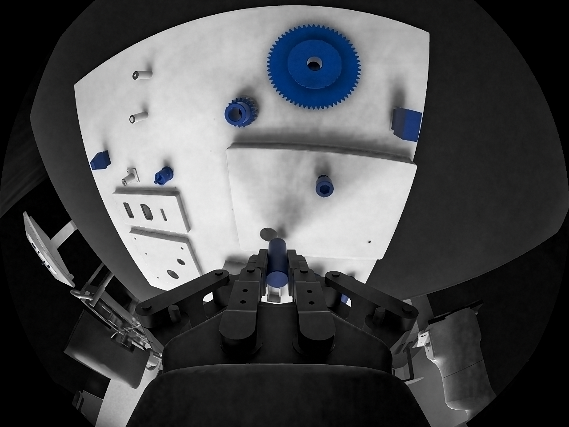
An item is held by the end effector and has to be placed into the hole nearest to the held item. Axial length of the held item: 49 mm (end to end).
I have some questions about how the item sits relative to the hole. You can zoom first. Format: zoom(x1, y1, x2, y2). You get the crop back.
zoom(210, 210, 310, 310)
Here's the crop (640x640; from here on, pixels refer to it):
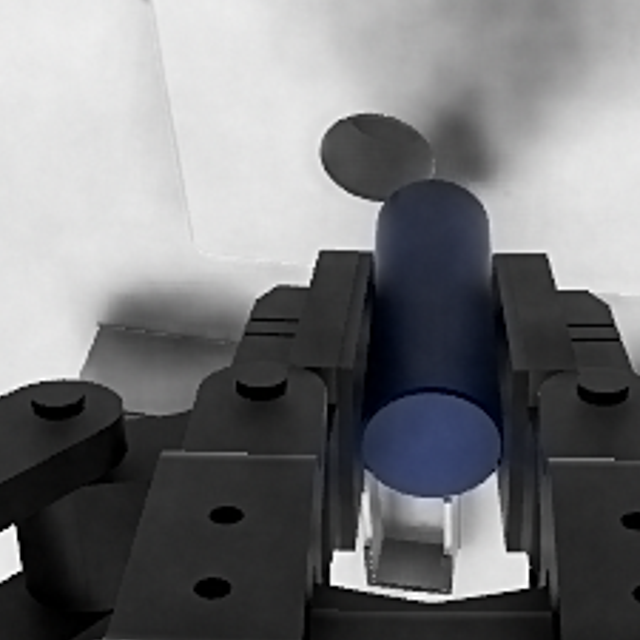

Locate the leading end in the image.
[432, 227]

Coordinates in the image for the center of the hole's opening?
[376, 159]

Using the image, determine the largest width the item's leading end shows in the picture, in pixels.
113 px

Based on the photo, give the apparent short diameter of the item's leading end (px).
97 px

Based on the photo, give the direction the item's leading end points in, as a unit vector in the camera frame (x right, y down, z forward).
[-0.03, -0.35, 0.94]

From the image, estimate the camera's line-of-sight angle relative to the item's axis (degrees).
30°

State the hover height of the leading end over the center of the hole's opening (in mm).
7.6 mm

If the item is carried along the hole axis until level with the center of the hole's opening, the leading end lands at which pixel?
[439, 192]

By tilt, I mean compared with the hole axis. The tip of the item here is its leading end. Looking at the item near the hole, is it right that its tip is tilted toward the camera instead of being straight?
No

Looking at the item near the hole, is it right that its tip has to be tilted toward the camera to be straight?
Yes

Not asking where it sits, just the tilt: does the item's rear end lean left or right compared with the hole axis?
Right

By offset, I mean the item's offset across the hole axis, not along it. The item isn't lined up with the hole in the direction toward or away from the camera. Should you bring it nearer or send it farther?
Nearer

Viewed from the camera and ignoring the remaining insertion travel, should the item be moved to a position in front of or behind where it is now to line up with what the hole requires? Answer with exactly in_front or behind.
in_front
